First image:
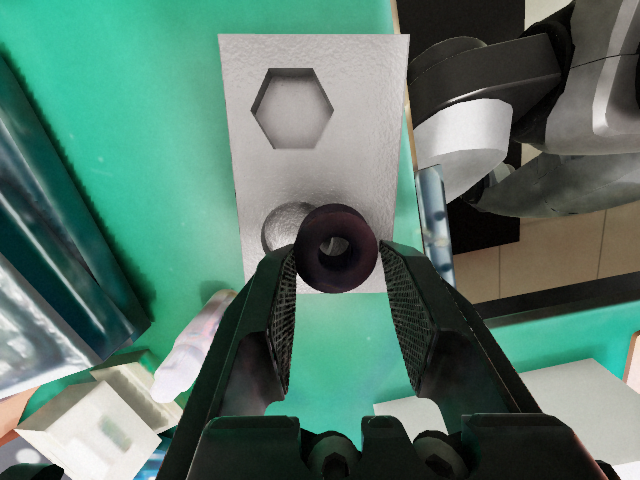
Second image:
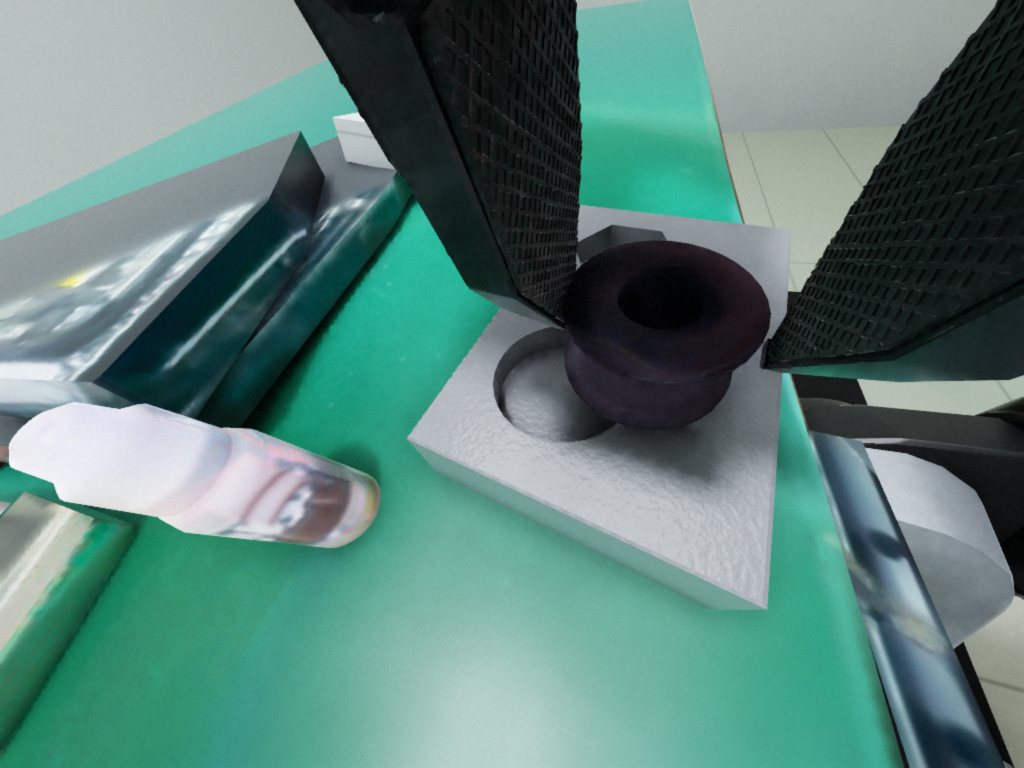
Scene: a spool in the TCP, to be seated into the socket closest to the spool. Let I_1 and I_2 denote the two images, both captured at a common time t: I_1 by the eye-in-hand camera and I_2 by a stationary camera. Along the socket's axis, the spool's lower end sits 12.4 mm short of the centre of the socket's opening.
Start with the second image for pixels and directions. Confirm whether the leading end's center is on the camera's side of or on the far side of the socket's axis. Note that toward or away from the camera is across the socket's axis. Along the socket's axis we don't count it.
camera's side
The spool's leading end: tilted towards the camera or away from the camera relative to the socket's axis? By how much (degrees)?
away, 1 deg
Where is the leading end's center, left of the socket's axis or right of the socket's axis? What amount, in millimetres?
right, 17.4 mm
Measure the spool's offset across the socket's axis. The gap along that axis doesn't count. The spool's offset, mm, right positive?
17.4 mm
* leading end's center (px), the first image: (333,241)
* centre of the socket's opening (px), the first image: (297,238)
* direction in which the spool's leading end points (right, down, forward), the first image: [-0.02, -0.32, 0.95]
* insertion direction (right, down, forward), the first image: [-0.02, -0.30, 0.95]
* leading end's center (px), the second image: (642,358)
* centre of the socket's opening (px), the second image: (562,376)
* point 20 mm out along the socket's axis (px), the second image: (563,320)
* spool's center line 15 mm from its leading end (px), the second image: (661,304)
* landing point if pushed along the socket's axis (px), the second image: (631,390)
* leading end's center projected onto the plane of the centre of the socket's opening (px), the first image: (331,233)
